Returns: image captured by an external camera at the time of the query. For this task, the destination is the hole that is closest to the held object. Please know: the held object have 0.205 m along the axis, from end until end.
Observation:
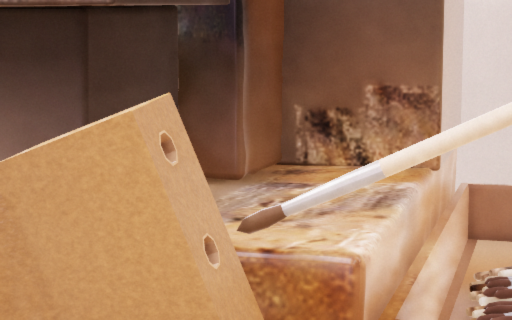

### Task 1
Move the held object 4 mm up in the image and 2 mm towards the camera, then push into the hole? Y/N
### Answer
No. That move goes the wrong way. Swing the held object's back end 4 deg down in the image, pivoting on its leading end. Move the held object 4 mm down in the image and 2 mm towards the camera. Then slide it straight in.
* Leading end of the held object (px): [236, 230]
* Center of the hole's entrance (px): [211, 251]
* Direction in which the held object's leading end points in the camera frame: [-0.87, 0.39, 0.29]
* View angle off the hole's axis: 68 deg
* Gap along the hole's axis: 10 mm
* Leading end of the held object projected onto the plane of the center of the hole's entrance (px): [210, 239]
